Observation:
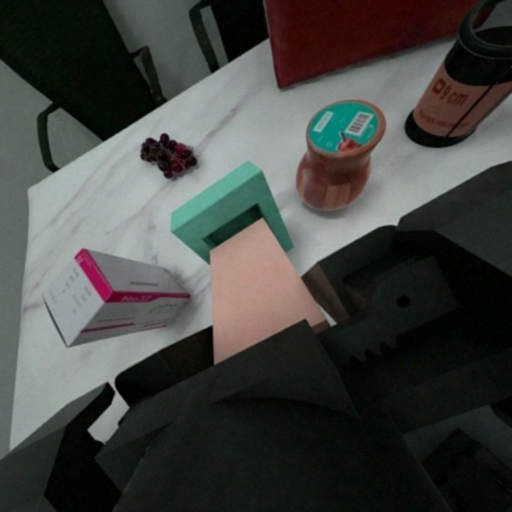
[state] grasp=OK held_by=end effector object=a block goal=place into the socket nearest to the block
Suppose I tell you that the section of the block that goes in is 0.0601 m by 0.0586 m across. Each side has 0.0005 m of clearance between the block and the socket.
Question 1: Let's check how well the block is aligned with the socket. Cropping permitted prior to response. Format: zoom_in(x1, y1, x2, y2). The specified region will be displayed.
zoom_in(180, 190, 370, 380)
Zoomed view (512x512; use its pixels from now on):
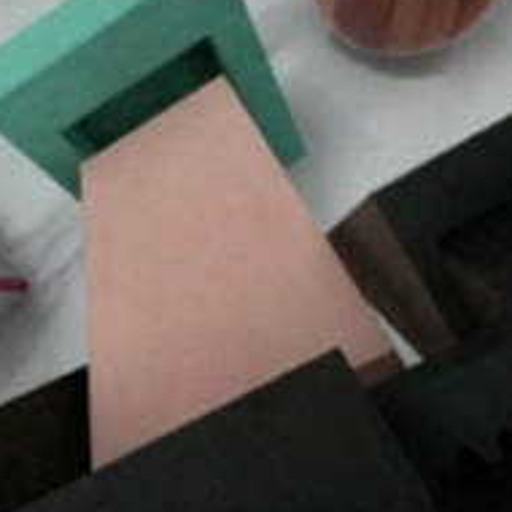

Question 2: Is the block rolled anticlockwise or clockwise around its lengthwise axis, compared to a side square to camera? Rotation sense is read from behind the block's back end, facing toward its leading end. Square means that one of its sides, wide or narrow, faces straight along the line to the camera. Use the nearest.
anticlockwise

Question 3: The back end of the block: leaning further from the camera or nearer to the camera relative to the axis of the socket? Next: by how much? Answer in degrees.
nearer, 5 deg

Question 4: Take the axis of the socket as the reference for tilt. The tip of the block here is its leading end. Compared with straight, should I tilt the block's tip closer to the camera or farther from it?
Closer to the camera.

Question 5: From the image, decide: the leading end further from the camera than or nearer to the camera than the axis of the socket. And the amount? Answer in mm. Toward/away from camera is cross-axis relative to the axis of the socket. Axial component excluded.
further, 11.7 mm

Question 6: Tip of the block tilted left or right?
Right

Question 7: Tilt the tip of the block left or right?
Left

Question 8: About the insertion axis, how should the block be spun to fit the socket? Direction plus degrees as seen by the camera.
CW 2°
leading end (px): (191, 171)
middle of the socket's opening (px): (175, 139)
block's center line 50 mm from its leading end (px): (226, 270)
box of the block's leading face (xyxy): [79, 71, 286, 247]
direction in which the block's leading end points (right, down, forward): [-0.24, -0.61, 0.76]
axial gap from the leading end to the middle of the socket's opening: 7.3 mm
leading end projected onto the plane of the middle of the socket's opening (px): (185, 159)
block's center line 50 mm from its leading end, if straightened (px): (243, 271)
